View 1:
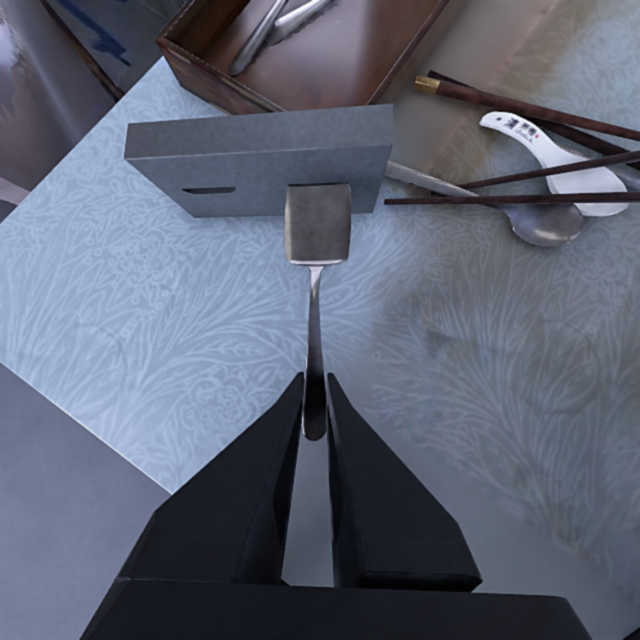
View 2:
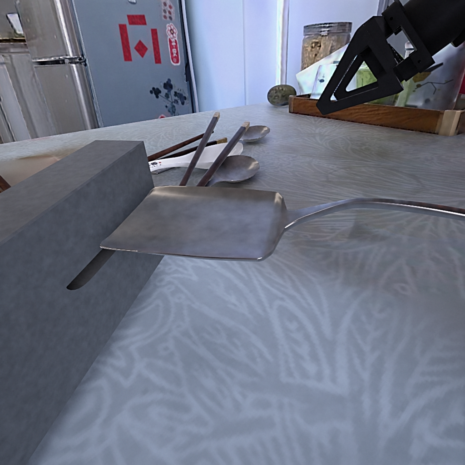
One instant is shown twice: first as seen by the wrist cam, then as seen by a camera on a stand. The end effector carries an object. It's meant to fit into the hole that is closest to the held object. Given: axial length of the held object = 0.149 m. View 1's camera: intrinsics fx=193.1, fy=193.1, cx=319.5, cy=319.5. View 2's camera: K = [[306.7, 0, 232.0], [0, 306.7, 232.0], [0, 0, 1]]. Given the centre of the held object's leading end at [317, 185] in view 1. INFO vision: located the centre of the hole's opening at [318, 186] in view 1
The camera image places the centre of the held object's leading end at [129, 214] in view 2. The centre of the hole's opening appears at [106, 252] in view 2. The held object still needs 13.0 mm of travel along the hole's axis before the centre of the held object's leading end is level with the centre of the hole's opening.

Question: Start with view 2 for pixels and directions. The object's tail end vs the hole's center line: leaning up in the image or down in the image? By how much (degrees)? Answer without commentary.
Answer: up, 1.3°

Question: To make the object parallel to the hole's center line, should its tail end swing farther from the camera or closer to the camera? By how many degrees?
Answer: closer, 0.3°

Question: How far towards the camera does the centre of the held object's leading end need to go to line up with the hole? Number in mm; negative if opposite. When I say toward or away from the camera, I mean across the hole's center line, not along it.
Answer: -9
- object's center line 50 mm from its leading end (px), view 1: [316, 265]
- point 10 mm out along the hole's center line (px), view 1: [317, 200]
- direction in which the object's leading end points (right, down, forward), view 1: [0.01, -0.99, 0.10]
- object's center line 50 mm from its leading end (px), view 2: [281, 223]
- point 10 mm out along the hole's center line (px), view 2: [131, 255]
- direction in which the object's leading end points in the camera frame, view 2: [-0.97, -0.06, 0.23]
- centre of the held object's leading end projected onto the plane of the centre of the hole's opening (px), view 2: [95, 212]
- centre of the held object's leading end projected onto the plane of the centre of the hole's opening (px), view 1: [318, 165]

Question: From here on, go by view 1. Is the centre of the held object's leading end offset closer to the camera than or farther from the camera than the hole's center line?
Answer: closer

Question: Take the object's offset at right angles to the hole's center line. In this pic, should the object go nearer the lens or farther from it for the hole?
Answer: Farther
